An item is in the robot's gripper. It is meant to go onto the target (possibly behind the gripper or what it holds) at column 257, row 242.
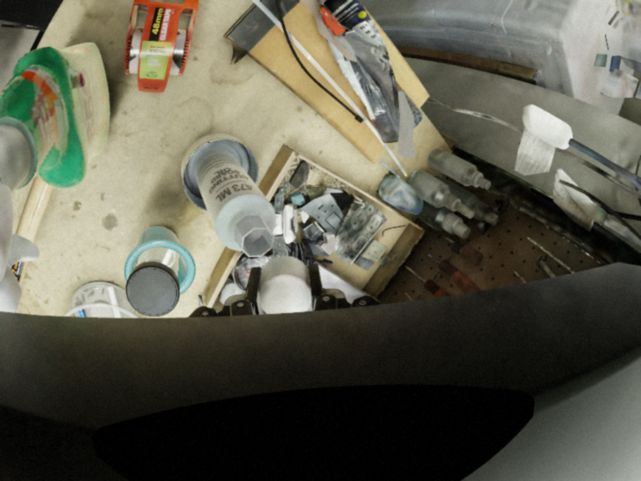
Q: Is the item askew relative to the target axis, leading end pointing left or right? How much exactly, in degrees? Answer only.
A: right, 16°
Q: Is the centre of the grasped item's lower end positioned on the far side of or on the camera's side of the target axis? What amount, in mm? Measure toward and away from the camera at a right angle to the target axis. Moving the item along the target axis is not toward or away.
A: far side, 7.0 mm
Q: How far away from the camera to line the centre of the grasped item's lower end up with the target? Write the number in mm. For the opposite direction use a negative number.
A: -7.0
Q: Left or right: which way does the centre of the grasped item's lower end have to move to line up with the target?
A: left
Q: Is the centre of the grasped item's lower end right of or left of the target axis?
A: right
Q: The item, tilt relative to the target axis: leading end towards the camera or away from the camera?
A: away
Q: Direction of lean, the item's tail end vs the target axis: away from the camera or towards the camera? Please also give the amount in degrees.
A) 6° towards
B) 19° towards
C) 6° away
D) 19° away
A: B
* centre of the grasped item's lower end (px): [285, 277]
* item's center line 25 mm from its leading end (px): [285, 298]
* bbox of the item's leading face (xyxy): [260, 255, 309, 297]
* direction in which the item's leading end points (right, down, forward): [-0.09, -0.39, 0.91]
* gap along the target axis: 38.9 mm
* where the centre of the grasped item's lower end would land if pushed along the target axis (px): [265, 246]
